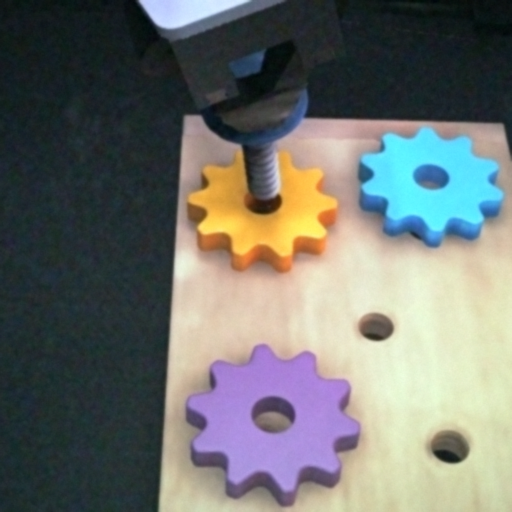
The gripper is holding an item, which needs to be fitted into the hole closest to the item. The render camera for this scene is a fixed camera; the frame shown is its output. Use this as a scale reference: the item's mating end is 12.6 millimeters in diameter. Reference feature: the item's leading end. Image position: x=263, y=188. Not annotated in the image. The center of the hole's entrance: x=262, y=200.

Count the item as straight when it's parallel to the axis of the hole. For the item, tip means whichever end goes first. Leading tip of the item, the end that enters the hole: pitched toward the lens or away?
Away
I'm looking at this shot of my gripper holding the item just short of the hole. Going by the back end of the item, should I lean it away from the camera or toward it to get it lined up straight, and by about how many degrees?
Away from the camera, 9°
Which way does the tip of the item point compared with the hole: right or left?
Right
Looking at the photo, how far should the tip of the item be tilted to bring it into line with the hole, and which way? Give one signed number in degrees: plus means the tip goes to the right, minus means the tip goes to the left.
-6°
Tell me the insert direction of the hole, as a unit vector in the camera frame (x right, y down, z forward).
[-0.03, 0.66, 0.75]
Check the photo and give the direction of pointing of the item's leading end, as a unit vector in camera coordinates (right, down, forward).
[0.08, 0.54, 0.84]
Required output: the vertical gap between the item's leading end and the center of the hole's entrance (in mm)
6.3
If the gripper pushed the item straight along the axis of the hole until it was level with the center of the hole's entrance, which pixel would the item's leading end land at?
x=263, y=201
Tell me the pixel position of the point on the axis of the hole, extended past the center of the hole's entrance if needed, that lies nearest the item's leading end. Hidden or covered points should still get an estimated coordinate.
x=263, y=187
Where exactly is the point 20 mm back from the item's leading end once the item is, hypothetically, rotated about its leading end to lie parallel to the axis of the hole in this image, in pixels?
x=266, y=146
